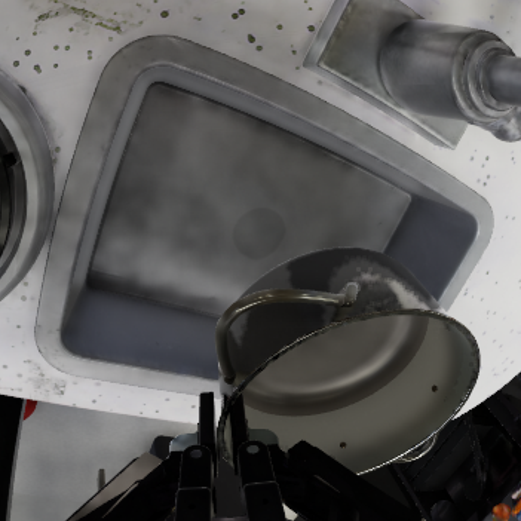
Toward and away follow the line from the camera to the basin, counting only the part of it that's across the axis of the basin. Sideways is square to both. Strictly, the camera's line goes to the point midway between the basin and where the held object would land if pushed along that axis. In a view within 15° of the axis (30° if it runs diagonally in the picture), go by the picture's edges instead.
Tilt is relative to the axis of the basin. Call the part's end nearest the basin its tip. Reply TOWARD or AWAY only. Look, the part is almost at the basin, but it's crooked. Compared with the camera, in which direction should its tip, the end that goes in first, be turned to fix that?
AWAY
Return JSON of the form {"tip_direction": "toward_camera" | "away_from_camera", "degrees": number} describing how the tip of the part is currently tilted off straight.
{"tip_direction": "toward_camera", "degrees": 4}
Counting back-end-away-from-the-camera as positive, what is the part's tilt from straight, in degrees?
4 degrees
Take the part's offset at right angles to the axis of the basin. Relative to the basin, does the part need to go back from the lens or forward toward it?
Forward toward the lens, 26.2 mm.
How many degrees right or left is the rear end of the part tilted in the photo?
8° left.
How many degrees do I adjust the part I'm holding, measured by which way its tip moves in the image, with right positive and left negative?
-8°
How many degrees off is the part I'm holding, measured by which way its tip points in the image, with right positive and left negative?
8°
